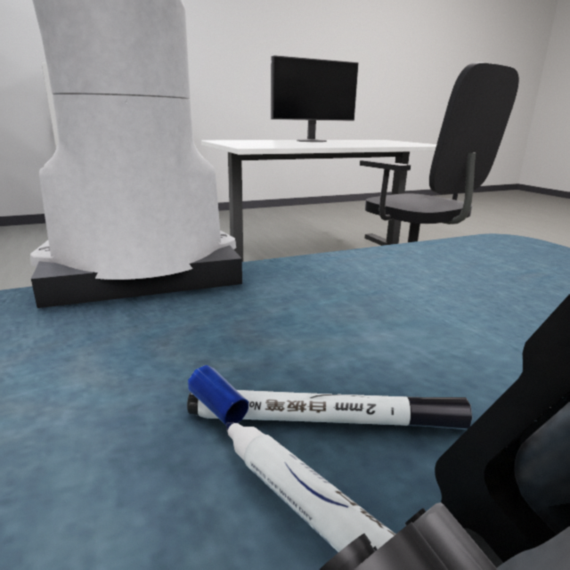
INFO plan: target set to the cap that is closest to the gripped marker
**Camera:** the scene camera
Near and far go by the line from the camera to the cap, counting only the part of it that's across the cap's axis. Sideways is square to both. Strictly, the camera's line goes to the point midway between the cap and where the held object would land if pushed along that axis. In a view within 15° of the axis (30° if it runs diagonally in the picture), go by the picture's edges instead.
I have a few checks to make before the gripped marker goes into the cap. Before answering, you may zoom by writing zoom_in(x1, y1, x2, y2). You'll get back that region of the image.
zoom_in(170, 370, 280, 480)
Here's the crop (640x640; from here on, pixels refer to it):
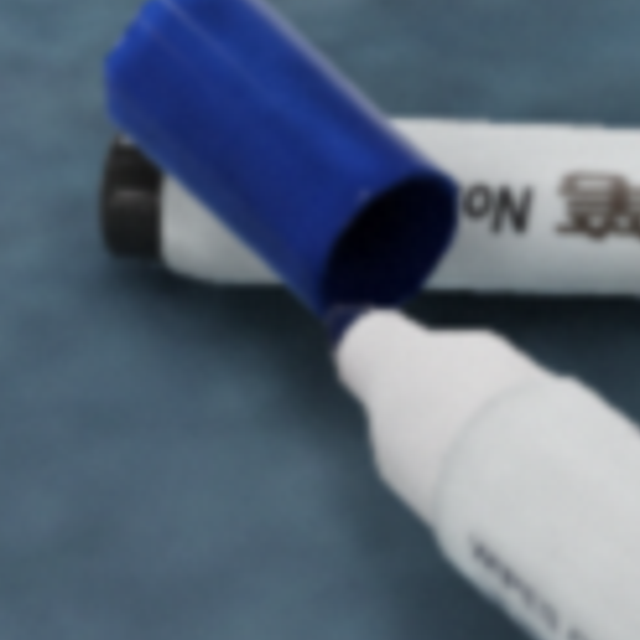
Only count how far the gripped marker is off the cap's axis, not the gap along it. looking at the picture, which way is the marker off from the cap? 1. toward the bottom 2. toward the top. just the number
1
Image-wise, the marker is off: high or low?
Low
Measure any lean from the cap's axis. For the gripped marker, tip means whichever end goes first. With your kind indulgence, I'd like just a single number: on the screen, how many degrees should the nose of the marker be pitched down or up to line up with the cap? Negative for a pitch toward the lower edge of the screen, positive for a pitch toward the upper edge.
+3°
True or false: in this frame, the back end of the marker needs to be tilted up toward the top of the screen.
False
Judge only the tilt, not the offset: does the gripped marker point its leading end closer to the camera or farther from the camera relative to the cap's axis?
Farther
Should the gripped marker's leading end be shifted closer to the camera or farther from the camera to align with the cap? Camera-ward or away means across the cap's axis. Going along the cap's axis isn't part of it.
Farther
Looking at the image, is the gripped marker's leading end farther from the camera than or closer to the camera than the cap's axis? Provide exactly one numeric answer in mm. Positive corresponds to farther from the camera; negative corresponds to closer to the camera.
-2.9
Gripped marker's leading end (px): [334, 316]
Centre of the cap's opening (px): [389, 249]
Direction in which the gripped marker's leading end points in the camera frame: [-0.60, -0.17, 0.78]
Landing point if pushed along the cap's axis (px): [316, 298]
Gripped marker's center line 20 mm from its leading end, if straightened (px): [495, 475]
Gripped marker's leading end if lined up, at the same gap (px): [407, 266]
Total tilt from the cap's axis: 16 degrees
